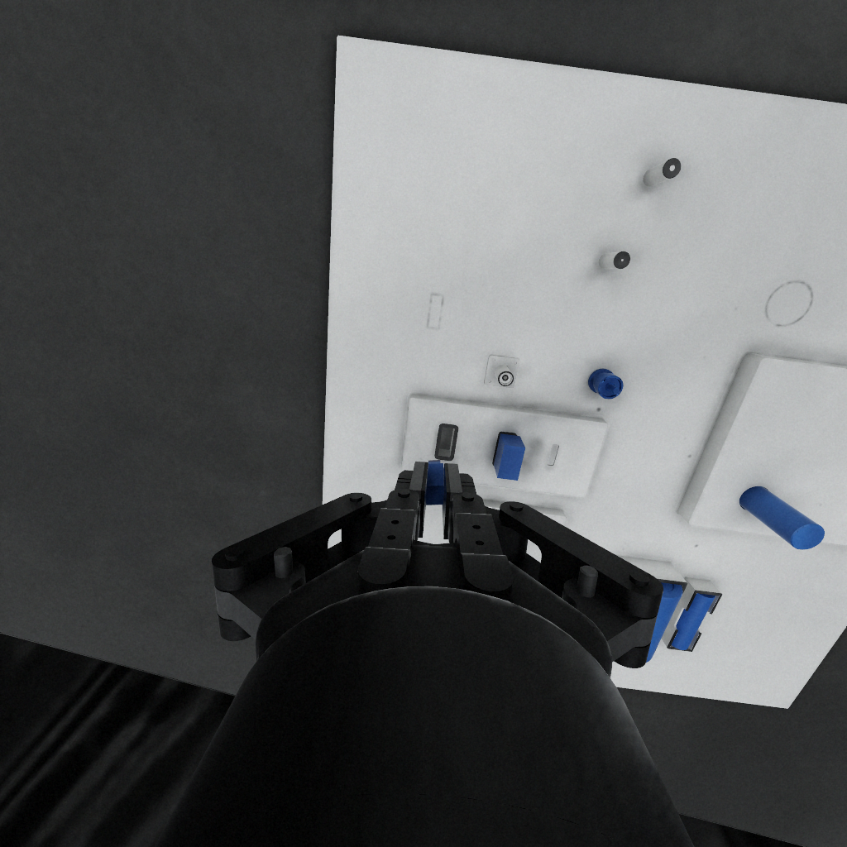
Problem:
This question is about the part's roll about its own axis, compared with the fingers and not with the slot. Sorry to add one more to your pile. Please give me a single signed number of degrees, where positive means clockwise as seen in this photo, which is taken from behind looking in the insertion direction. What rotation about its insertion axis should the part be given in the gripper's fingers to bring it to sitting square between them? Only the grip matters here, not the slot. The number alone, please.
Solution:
6
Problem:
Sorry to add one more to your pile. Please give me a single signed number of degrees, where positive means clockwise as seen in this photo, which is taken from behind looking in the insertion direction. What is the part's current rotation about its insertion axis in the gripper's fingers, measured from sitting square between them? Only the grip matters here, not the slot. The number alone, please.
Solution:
-6
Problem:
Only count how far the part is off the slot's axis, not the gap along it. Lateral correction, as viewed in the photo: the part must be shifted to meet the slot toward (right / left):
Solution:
Right
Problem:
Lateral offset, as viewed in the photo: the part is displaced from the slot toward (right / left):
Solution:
Left
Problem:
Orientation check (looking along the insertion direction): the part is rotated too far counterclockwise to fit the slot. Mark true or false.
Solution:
True
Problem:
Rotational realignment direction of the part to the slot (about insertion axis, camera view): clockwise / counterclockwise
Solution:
clockwise
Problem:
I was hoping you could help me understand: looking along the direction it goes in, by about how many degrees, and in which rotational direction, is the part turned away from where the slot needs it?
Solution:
11° counterclockwise
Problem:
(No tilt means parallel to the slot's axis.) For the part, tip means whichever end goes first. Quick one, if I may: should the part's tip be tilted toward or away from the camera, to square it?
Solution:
Toward
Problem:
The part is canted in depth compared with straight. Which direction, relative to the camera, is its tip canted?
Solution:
Away from the camera
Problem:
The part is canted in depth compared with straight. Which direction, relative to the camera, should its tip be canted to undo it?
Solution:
Toward the camera
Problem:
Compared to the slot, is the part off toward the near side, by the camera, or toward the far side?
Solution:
Toward the far side, 7.4 mm.
